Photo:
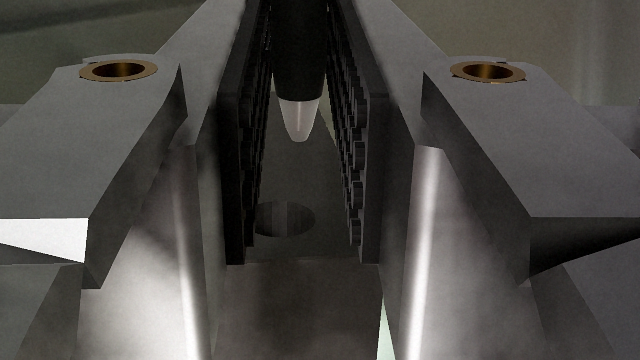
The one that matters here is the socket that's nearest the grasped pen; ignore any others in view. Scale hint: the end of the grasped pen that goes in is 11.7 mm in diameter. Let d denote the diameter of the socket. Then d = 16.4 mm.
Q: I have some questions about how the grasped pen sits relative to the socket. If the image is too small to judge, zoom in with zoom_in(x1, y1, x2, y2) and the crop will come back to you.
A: zoom_in(130, 0, 450, 320)
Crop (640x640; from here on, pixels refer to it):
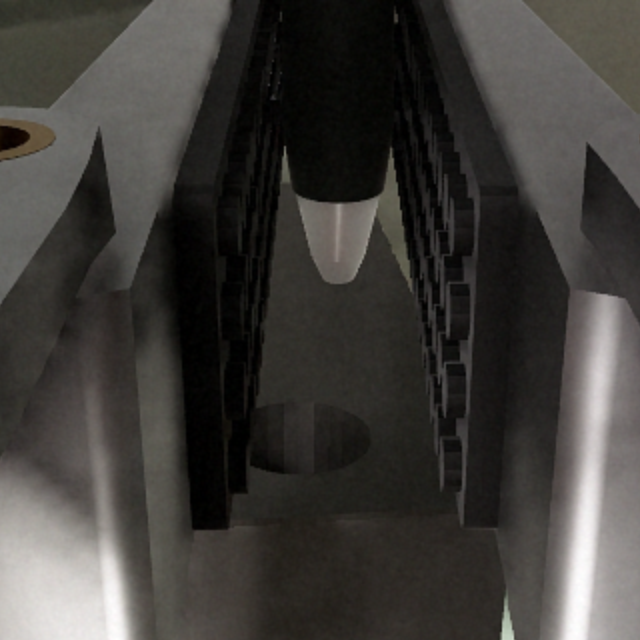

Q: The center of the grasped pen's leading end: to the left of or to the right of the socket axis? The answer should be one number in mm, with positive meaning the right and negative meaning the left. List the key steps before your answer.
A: Leading end at [338, 279], socket at [298, 436]
Gap along the axis ≈ 18.0 mm
Pushed straight in, it lands at [334, 425]
Its miss has a component of 36.3 px to the right
Scale that way ≈ 8.9 px/mm
Offset = 36.3 / 8.9 = 4.1 mm
Final answer: 4.1

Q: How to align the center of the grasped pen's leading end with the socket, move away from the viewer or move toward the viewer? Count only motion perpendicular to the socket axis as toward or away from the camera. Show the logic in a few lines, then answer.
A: Leading end at [338, 279], socket at [298, 436]
Gap along the axis ≈ 18.0 mm
Pushed straight in, it lands at [334, 425]
Its miss has a component of 11.0 px away from the viewer
Scale that way ≈ 4.34 px/mm
Offset = 11.0 / 4.34 = 2.5 mm
Final answer: Toward
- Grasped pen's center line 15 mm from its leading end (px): [338, 142]
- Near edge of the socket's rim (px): [296, 474]
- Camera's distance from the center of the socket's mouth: 14.3 cm
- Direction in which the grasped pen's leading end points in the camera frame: [-0.01, 0.90, 0.43]
